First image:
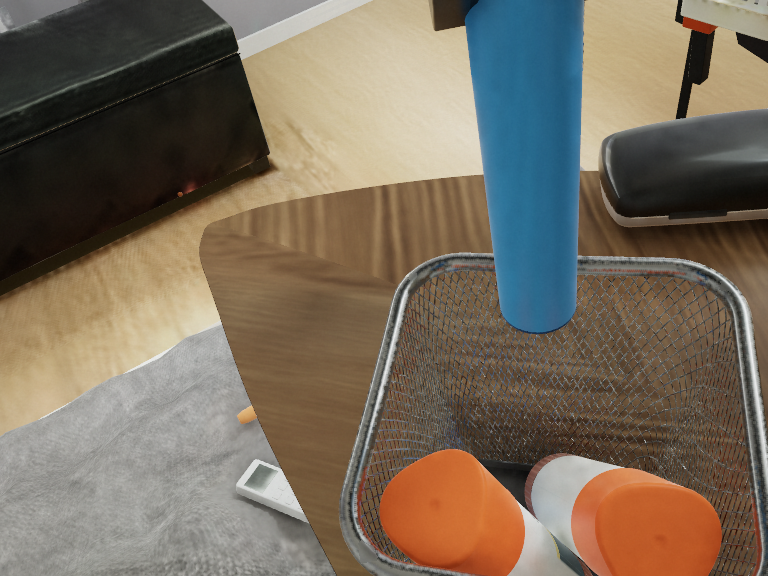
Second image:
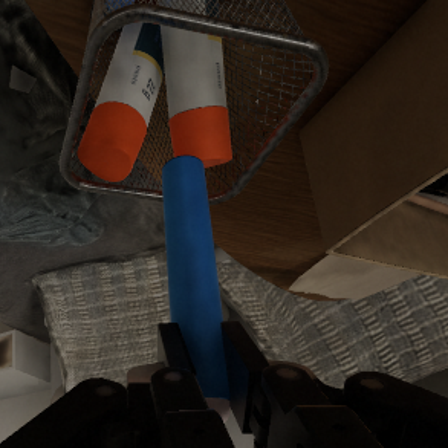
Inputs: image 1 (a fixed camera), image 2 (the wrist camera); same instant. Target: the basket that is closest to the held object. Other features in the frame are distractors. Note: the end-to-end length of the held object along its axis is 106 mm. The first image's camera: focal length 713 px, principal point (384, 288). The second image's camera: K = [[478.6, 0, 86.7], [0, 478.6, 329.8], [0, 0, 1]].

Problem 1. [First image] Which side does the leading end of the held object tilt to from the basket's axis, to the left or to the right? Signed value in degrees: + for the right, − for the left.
1
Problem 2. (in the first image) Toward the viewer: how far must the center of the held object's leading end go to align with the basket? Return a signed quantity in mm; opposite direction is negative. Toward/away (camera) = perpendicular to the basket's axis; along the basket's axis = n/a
8.1
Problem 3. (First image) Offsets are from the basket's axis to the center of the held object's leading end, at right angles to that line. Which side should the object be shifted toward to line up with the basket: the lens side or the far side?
the lens side
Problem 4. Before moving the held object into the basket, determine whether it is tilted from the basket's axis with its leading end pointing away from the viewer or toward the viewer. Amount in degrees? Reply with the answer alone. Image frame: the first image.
toward, 1°
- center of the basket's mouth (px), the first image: (552, 399)
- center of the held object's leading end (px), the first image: (537, 304)
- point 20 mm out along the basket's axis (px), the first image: (552, 354)
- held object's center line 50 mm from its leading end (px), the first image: (528, 126)
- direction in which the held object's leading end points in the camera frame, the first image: [0.19, 0.65, 0.73]
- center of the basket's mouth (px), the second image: (178, 131)
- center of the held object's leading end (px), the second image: (182, 170)
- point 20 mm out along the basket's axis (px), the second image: (182, 167)
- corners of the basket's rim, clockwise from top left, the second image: (106, 14), (334, 60), (223, 204), (63, 184)
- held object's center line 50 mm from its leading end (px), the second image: (192, 277)
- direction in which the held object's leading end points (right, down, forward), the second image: [0.00, -0.92, 0.39]
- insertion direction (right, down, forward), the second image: [-0.01, -0.93, 0.37]
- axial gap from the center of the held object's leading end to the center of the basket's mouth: 28.5 mm
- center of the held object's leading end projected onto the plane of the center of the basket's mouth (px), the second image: (176, 116)
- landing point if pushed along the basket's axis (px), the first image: (538, 372)
